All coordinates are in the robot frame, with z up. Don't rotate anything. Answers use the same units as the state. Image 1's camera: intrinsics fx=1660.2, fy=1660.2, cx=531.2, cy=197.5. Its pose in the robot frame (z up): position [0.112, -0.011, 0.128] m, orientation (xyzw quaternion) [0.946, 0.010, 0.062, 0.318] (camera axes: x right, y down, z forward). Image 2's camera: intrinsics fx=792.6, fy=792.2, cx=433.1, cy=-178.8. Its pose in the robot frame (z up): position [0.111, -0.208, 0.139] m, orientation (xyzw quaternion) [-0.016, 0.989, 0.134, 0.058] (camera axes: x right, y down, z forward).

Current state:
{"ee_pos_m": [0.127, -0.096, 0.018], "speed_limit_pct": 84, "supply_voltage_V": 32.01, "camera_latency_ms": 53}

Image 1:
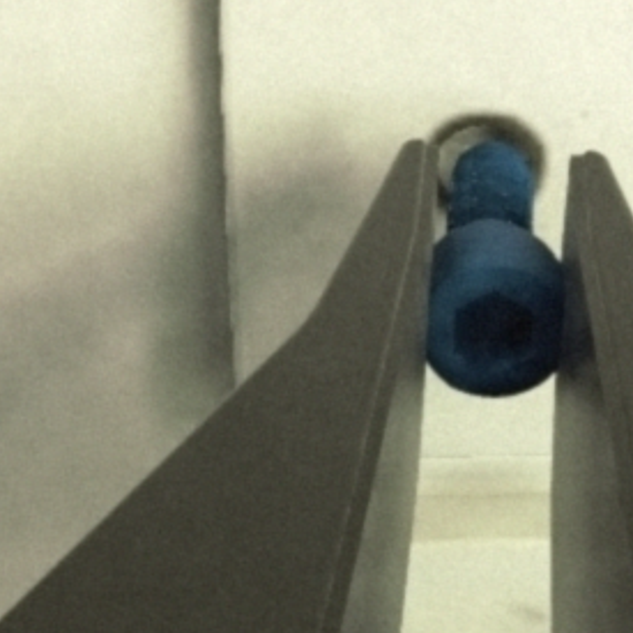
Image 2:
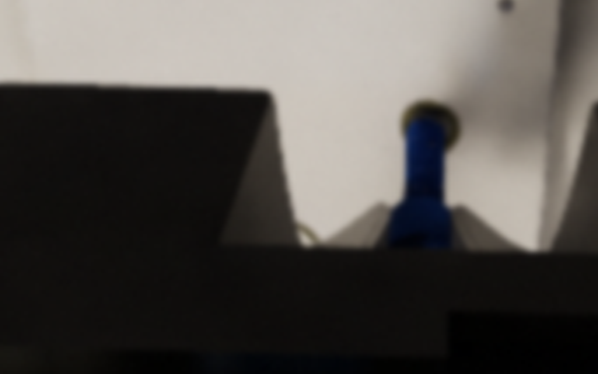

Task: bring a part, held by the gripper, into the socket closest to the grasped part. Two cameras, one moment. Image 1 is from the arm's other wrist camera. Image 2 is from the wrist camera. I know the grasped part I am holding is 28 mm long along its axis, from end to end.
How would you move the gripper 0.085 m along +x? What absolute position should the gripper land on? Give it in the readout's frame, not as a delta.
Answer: [0.212, -0.096, 0.018]
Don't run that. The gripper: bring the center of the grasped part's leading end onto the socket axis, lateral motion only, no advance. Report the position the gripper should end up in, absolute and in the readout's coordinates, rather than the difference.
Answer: [0.126, -0.096, 0.018]
